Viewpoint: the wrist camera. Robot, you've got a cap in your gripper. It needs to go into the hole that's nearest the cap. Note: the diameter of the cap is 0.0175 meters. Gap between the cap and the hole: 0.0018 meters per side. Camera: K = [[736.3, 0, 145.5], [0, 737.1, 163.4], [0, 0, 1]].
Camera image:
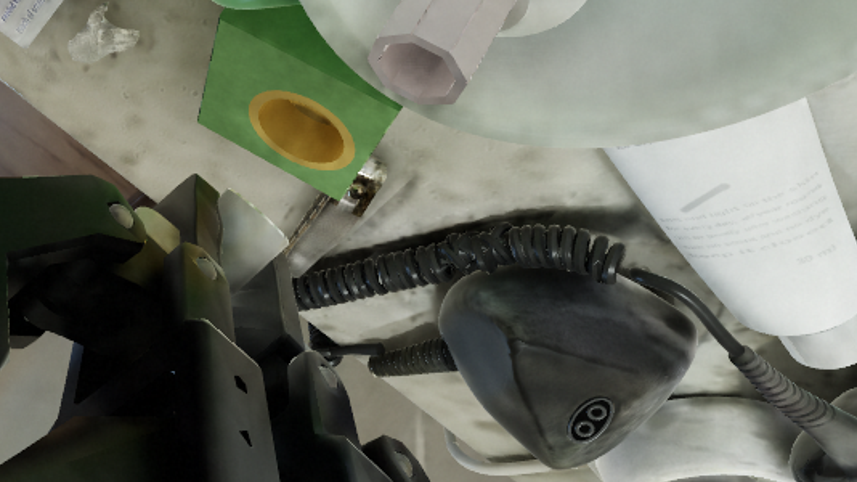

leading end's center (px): [258, 214]
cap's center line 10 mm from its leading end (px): [226, 249]
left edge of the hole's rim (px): [259, 108]
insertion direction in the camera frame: [0.53, -0.74, 0.42]
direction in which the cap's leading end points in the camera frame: [0.68, -0.73, 0.05]
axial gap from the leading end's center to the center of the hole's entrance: 23.4 mm
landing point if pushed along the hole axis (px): [306, 135]
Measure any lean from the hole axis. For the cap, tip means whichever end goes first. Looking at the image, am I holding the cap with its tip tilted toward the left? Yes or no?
No
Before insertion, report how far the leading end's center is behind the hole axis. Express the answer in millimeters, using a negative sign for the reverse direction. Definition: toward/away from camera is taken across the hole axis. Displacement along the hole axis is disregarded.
-0.3
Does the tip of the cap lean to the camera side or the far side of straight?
It leans to the camera side, by 20°.
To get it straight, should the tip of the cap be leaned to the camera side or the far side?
Lean it 20° to the far side.
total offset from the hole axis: 1.7 mm
